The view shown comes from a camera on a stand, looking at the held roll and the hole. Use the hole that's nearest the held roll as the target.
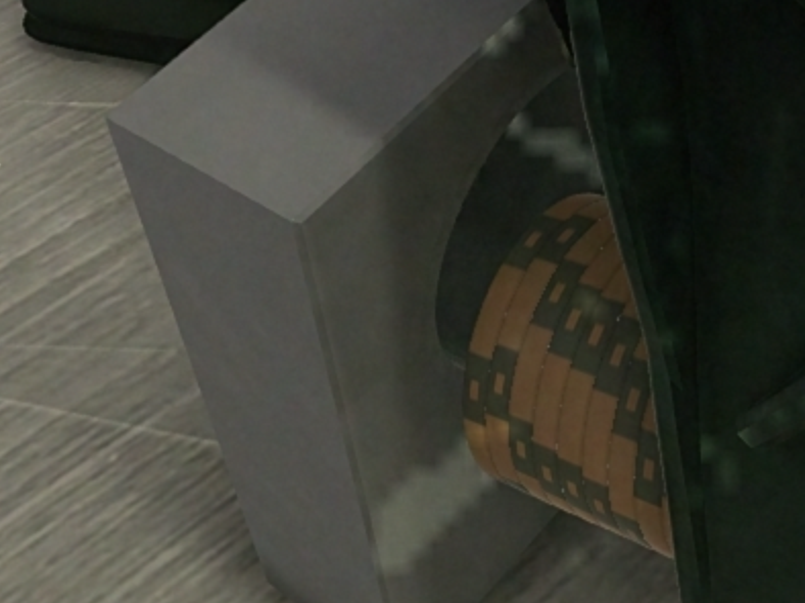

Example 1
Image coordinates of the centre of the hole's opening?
(543, 220)
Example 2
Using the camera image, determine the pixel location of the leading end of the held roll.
(552, 339)
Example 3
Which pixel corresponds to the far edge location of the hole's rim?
(600, 254)
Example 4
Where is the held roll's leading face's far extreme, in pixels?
(614, 365)
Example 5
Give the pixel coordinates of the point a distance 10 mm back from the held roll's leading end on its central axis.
(620, 363)
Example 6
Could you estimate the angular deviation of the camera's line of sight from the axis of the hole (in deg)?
65°
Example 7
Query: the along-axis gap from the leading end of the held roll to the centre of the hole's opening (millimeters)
4.7 mm
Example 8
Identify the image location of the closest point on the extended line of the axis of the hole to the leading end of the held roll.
(575, 235)
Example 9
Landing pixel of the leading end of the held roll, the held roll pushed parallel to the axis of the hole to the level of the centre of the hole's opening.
(522, 322)
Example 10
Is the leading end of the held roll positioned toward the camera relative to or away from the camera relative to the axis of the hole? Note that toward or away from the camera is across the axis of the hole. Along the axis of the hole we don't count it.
Away
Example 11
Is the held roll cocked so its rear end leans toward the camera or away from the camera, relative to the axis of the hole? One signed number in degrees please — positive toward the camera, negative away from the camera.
5
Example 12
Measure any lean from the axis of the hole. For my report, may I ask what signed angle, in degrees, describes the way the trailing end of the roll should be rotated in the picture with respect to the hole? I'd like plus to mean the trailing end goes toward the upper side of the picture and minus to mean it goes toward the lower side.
-8°
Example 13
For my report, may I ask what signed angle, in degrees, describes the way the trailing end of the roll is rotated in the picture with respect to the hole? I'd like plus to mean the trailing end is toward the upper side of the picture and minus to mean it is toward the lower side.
+8°
